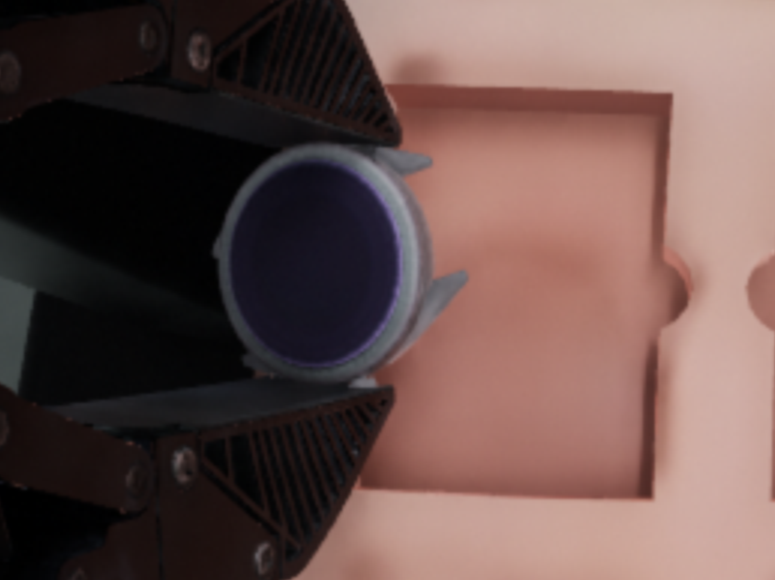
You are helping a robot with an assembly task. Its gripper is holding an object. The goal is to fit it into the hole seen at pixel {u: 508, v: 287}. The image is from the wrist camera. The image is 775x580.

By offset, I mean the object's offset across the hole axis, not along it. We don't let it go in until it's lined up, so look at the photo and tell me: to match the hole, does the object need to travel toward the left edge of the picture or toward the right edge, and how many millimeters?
Toward the right edge, 29.4 mm

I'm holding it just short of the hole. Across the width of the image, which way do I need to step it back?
To the right.

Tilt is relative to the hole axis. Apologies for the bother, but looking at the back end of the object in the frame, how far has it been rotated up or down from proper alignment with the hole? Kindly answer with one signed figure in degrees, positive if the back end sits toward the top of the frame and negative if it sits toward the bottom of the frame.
-9°

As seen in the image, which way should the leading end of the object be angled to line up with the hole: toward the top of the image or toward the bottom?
bottom

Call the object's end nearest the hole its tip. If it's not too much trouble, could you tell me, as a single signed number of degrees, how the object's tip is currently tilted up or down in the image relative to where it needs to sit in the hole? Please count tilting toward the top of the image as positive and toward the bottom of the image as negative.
+9°

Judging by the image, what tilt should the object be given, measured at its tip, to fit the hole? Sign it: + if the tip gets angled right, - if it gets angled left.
-14°

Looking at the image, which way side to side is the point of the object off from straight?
Right

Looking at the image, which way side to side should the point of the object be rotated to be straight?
Left
